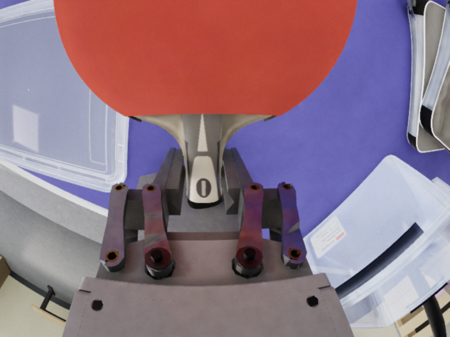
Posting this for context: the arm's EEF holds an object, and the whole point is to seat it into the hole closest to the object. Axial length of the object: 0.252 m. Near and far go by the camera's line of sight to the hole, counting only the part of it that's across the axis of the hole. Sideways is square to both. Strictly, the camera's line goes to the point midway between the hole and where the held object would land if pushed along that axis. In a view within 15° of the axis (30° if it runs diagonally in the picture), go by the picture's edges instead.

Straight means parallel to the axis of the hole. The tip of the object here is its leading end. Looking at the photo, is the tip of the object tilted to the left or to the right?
To the left.
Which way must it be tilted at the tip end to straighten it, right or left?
right
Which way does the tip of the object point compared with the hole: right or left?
Left
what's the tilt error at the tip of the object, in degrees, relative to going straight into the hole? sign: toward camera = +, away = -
-12°
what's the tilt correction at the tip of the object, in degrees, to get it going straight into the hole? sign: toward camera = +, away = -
+12°
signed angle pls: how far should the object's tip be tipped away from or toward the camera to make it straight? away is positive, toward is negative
-12°
